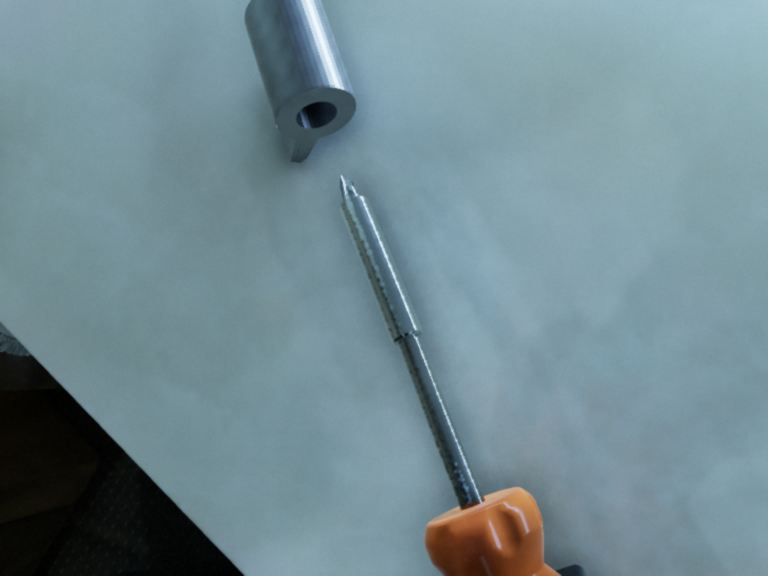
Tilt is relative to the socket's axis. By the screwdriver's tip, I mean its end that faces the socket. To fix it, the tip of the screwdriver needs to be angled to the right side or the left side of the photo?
It needs to be angled to the right side.
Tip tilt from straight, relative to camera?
7° away from the camera.
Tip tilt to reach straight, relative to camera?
7° toward the camera.
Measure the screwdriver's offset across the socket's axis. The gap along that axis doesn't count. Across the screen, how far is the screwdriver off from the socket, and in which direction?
1.7 mm to the right
